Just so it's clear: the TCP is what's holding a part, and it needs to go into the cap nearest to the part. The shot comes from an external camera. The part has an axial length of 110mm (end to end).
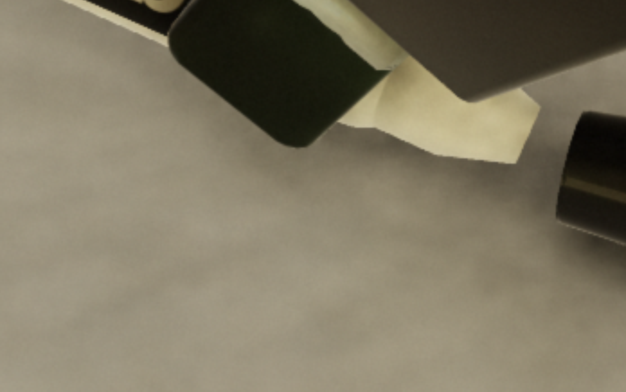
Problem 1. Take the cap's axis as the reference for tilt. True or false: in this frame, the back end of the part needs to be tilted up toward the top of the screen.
False

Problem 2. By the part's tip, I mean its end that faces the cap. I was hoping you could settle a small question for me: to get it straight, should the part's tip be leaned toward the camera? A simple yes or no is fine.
Yes

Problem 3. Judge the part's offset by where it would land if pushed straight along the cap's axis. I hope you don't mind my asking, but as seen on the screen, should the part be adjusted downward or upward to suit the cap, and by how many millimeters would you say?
Downward, 2.5 mm

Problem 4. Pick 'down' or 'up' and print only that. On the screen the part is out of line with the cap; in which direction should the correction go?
down

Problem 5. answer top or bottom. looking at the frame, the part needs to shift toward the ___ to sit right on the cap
bottom
